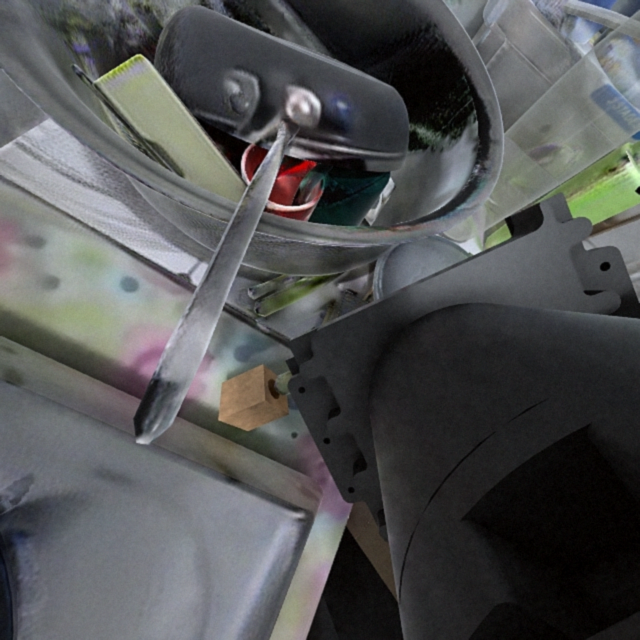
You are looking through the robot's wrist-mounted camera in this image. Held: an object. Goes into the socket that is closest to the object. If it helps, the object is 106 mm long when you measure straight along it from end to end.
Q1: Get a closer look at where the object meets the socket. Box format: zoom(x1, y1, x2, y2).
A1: zoom(230, 340, 330, 440)
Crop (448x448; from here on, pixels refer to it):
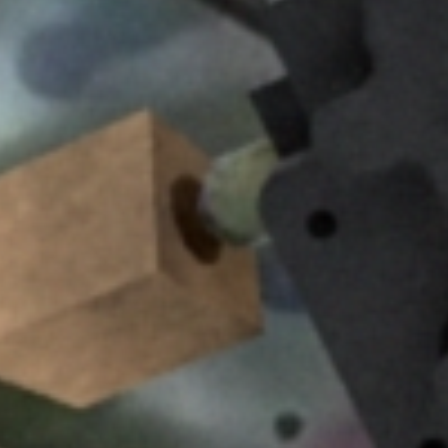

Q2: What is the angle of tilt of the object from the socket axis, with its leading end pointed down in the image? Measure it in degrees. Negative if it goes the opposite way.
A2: -0.1

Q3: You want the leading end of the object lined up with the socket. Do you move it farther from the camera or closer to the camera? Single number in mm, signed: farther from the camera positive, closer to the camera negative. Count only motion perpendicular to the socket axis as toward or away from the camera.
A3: 2

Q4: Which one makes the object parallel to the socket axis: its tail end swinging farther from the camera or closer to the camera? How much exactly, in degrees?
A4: closer, 1.1°

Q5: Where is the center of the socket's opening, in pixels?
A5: (196, 218)

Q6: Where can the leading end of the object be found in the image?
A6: (207, 214)

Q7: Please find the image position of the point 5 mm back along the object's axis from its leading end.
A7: (233, 203)

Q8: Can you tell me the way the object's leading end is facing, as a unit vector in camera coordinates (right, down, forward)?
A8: [-0.90, 0.42, 0.14]

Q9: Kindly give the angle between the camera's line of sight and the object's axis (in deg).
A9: 65.8°

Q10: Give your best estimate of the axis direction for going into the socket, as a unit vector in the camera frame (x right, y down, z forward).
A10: [-0.89, 0.42, 0.15]

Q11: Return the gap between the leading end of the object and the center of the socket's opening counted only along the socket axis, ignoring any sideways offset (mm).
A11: 3 mm

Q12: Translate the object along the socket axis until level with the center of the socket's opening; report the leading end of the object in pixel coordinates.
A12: (193, 220)

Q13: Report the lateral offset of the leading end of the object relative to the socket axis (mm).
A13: 2 mm
